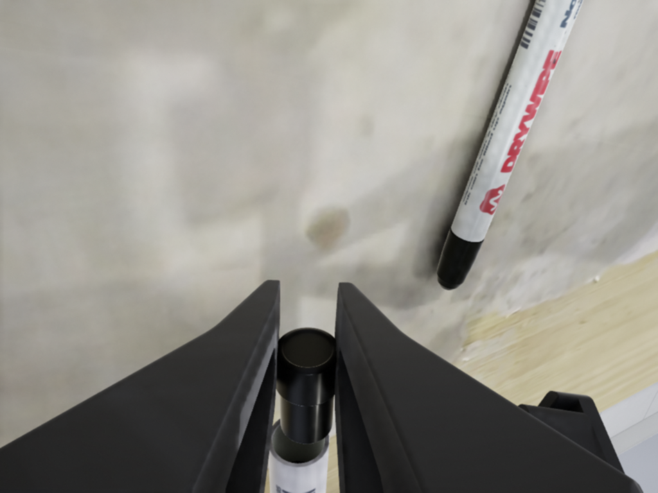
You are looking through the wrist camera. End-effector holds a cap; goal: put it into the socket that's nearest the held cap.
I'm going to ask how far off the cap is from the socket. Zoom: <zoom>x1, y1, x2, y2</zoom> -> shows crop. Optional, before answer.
<zoom>230, 313, 410, 493</zoom>
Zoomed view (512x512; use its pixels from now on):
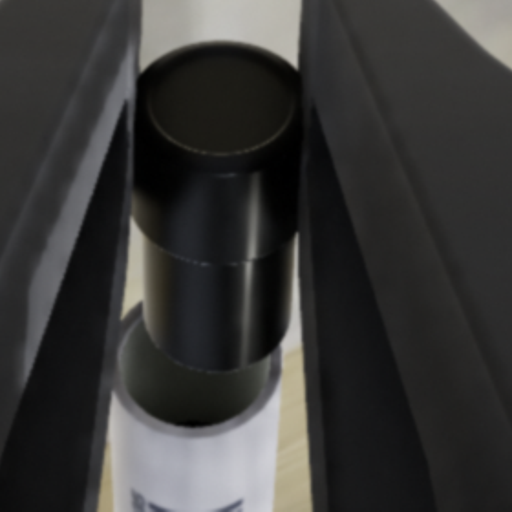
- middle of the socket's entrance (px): (195, 356)
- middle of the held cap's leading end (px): (217, 313)
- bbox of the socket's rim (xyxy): [119, 292, 270, 426]
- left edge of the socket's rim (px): (119, 356)
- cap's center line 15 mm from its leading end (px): (219, 184)
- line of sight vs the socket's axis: 33°
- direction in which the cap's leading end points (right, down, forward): [-0.03, 0.82, 0.57]
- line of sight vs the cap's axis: 38°
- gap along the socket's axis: 3 mm
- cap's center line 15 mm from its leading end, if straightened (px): (220, 195)
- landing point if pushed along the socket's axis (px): (217, 335)
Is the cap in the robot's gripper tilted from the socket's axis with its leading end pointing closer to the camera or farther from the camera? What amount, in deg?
4° closer
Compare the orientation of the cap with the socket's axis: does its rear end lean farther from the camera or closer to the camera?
farther
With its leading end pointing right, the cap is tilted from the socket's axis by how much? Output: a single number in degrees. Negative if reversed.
0
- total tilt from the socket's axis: 4°
